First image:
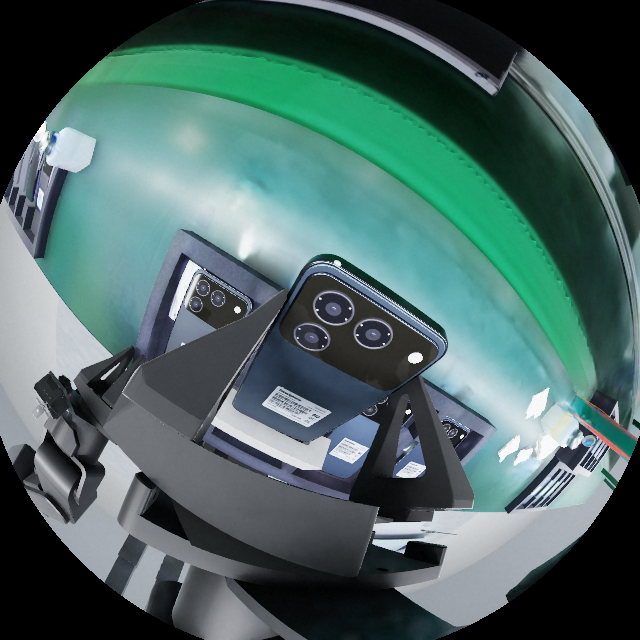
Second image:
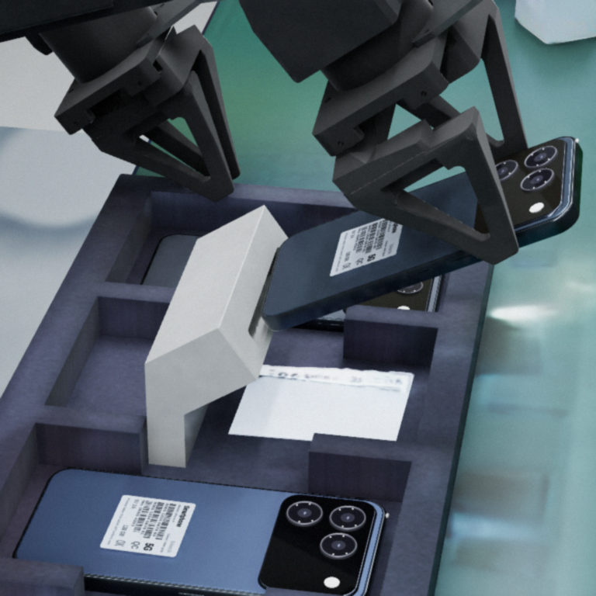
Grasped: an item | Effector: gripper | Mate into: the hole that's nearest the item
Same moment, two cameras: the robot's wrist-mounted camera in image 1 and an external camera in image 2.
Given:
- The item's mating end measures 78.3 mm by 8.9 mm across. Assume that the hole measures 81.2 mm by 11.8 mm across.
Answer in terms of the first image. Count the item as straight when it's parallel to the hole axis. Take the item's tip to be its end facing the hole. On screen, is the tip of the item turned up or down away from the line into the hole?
down
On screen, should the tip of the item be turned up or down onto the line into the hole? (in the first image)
up
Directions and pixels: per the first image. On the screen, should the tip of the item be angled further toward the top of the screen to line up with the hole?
Yes
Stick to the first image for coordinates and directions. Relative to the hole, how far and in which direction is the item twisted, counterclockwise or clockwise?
It's twisted 2° counterclockwise.
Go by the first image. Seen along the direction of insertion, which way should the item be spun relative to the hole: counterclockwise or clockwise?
It should be spun clockwise.
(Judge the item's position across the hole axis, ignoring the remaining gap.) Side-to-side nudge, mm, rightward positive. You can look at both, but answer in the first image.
2.7 mm
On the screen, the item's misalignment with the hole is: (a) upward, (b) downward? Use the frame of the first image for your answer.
(b) downward
